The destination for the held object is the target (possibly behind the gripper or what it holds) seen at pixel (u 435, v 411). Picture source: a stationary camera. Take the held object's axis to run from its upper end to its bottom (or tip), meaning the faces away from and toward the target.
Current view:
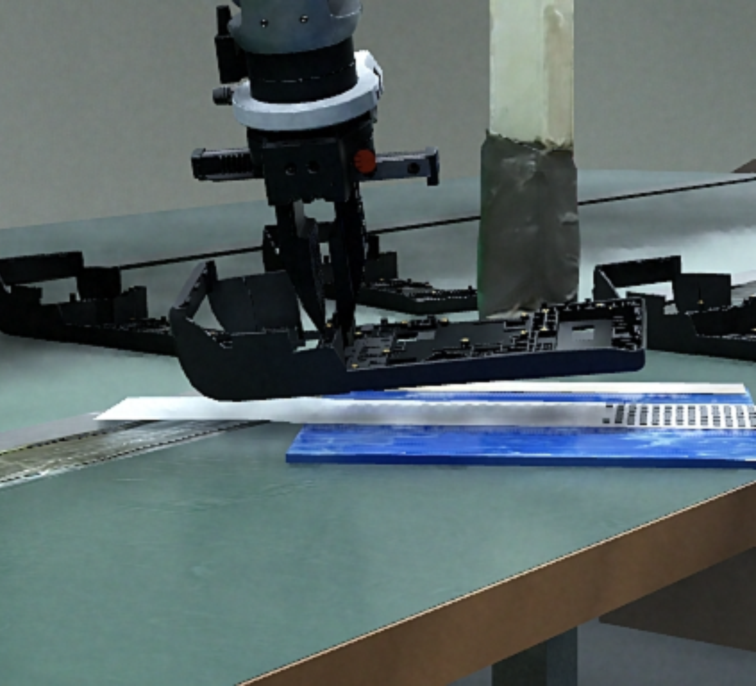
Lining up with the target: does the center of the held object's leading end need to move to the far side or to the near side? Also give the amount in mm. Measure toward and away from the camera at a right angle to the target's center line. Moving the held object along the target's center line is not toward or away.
Can't tell exactly from this view: probably between 2.0 mm to the near side and 20.0 mm to the far side. I'd look again from closer, or from another side.
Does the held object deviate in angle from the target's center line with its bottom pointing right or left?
Right
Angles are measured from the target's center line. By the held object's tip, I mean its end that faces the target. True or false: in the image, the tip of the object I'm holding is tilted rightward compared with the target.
True
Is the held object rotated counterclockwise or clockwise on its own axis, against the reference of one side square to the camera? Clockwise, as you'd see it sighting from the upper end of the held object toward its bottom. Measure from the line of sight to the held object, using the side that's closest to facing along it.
Clockwise
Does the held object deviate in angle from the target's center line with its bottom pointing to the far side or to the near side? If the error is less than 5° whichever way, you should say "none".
Far side
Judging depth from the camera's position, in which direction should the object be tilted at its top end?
Away from the camera's position
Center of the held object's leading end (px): [434, 359]
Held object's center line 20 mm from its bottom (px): [429, 319]
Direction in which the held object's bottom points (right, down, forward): [0.13, 0.94, 0.32]
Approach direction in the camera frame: [0.01, 0.99, 0.14]
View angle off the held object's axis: 70.4°
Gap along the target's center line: 25.0 mm
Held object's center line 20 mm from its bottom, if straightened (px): [434, 317]
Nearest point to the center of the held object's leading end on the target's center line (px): [434, 359]
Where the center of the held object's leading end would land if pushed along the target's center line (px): [434, 412]
